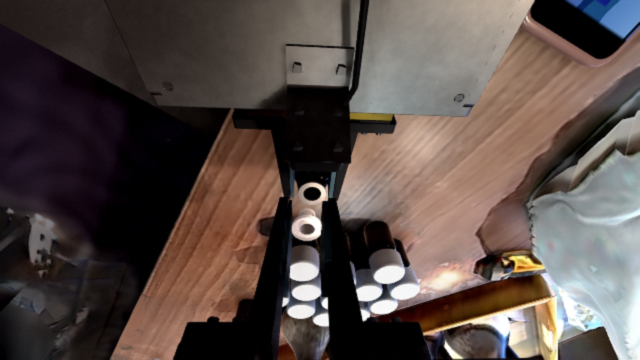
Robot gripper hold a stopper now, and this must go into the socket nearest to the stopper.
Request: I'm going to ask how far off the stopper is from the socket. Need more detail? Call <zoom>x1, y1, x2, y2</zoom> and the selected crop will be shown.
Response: <zoom>260, 160, 360, 260</zoom>
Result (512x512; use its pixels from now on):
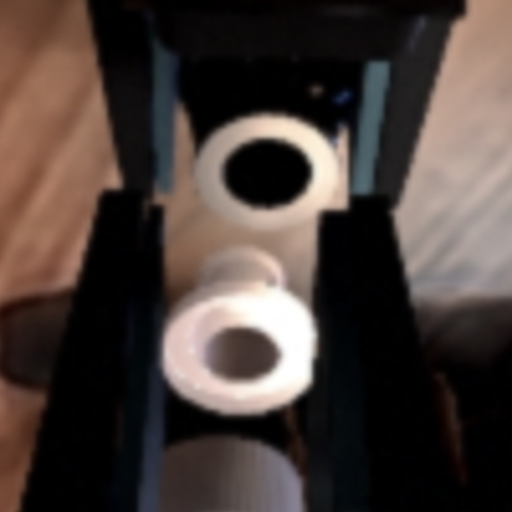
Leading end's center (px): (242, 280)
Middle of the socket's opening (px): (267, 173)
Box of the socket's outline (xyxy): [224, 139, 310, 206]
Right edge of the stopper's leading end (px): (287, 279)
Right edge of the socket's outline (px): (310, 173)
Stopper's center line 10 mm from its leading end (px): (241, 340)
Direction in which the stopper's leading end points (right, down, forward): [-0.03, -0.53, 0.85]
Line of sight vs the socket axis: 39°
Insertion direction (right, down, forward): [-0.03, -0.58, 0.81]
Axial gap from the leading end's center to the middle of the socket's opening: 22.3 mm
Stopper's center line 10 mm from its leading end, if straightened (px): (241, 344)
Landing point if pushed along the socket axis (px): (242, 158)

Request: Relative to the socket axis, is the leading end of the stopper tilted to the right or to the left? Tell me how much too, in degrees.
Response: 0°

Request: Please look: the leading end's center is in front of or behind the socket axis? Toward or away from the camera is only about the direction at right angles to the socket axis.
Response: In front

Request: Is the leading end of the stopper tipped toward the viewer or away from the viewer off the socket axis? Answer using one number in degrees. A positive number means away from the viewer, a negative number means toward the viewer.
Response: 3

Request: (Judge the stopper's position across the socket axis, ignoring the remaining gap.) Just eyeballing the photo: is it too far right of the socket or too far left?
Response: It's too far left.
